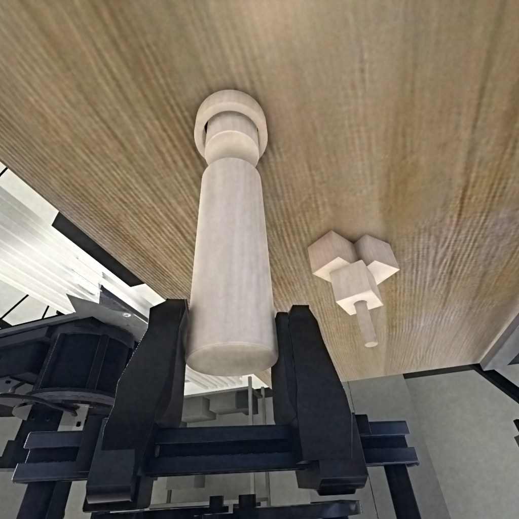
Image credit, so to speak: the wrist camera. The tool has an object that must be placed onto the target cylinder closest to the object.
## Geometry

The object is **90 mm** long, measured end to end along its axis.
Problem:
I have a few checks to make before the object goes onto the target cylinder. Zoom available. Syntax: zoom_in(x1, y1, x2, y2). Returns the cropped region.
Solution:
zoom_in(110, 110, 420, 420)
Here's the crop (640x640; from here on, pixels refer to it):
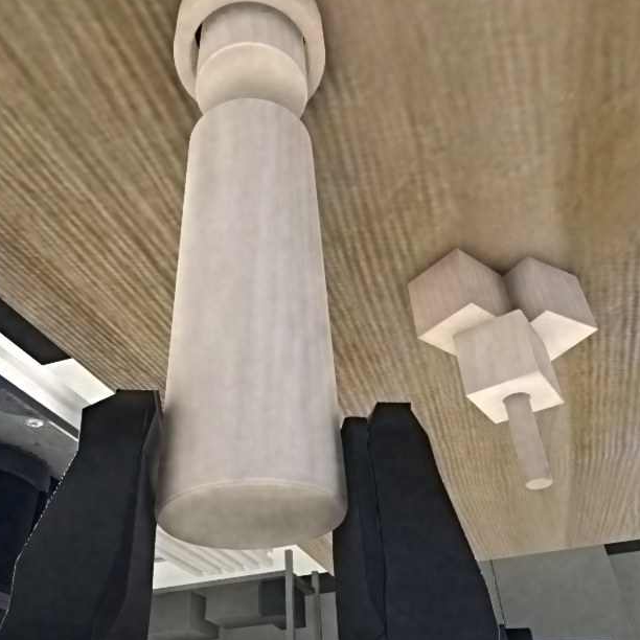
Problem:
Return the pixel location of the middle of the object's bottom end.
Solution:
(251, 151)
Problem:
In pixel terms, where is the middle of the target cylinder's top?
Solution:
(251, 96)
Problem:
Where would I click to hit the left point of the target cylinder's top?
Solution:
(194, 93)
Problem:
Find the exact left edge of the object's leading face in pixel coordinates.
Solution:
(189, 149)
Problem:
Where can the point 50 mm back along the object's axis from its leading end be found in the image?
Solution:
(251, 313)
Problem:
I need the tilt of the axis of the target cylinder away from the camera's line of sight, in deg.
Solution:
33.2°
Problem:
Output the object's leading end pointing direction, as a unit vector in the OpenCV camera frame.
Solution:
[-0.06, -0.78, 0.62]
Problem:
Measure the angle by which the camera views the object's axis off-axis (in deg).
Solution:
37.2°
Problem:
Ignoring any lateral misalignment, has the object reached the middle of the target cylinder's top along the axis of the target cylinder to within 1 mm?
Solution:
No
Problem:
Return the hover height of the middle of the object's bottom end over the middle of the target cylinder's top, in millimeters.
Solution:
18.3 mm
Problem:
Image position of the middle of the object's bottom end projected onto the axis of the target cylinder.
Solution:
(251, 140)
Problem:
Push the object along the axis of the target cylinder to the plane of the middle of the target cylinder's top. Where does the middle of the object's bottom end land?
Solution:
(251, 107)
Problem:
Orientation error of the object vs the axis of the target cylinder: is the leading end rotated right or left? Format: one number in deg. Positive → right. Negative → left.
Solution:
-0.5
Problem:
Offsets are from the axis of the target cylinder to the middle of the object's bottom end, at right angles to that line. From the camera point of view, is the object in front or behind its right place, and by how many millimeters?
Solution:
Behind, 3.2 mm
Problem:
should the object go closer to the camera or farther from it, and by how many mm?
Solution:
closer to the camera, 3.2 mm
